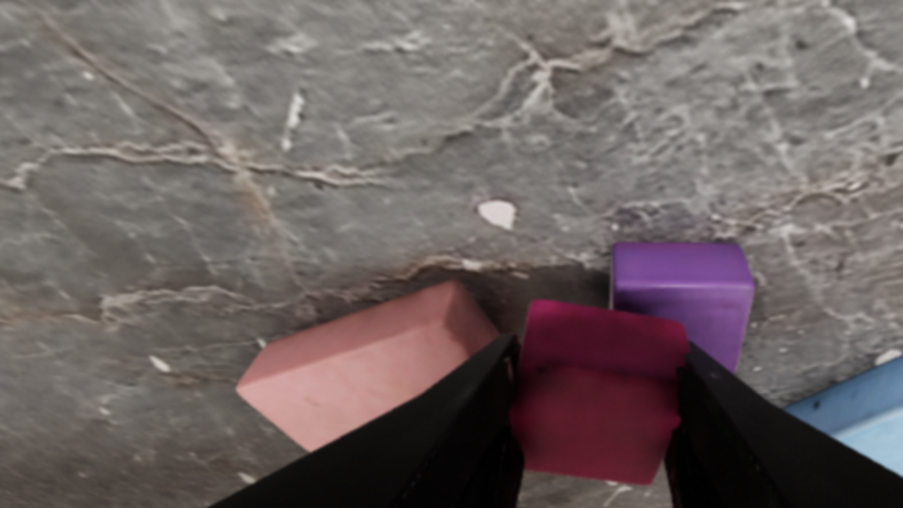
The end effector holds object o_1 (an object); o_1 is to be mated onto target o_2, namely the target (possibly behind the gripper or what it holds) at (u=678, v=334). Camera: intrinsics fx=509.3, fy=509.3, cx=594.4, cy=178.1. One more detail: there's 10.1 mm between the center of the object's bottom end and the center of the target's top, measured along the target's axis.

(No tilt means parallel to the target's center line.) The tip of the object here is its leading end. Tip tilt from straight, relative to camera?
2° away from the camera.
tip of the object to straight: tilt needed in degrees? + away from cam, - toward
-2°
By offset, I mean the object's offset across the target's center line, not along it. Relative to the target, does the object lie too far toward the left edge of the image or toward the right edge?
It lies too far toward the left edge.
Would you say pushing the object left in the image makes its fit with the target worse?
Yes
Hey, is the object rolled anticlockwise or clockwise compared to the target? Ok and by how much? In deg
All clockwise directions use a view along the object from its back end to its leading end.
Clockwise, 11 degrees
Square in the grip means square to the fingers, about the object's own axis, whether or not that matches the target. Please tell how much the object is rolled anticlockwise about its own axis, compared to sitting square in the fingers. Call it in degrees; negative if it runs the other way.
-12
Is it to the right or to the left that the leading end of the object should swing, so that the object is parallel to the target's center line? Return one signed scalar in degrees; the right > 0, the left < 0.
0
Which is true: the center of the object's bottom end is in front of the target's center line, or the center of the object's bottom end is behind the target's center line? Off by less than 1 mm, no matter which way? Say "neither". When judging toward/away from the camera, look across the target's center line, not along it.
In front
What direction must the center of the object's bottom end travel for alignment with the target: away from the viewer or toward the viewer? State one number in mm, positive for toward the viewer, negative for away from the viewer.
-5
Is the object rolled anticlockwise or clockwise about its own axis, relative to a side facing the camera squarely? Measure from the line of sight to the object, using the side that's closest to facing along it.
Clockwise
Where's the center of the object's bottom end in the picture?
(593, 362)
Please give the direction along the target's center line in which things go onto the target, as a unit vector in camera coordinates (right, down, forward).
[0.00, -0.51, 0.86]
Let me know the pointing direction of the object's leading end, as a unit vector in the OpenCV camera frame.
[0.00, -0.48, 0.88]
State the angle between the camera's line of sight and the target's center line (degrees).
48 degrees
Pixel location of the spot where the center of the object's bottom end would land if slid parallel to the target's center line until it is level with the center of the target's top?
(593, 325)
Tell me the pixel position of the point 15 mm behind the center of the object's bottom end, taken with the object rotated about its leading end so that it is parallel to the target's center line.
(592, 430)
